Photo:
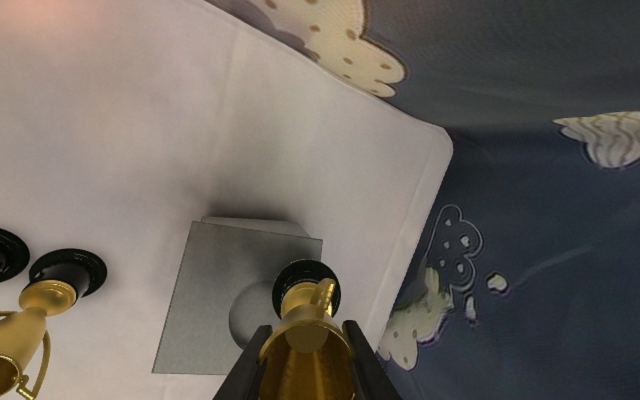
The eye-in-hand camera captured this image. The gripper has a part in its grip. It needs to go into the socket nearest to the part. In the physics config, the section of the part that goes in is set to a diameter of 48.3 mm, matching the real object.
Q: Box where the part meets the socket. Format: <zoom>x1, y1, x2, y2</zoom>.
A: <zoom>120, 100, 420, 400</zoom>
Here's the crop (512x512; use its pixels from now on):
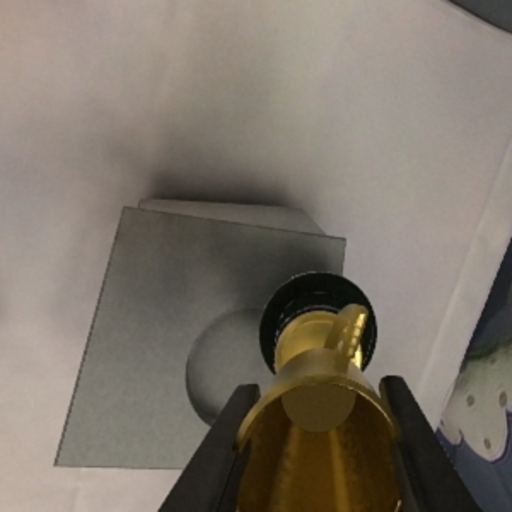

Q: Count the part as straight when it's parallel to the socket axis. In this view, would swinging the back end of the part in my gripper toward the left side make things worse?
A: Yes

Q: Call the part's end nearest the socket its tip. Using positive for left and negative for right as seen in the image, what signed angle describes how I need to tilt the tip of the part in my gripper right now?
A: 10°

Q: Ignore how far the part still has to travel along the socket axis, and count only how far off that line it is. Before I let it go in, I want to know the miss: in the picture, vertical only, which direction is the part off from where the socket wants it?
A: Up

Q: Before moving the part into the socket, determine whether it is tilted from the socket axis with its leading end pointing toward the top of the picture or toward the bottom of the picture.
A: up

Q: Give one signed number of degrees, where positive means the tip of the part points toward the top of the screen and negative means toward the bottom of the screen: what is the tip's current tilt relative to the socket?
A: 6
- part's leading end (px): [318, 331]
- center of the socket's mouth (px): [248, 367]
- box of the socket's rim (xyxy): [185, 305, 307, 435]
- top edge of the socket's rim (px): [252, 305]
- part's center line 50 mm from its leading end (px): [318, 376]
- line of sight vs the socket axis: 12°
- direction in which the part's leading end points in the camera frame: [-0.06, 0.14, 0.99]
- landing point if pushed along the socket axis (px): [309, 324]
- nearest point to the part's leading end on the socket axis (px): [249, 381]
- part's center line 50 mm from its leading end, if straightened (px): [348, 355]
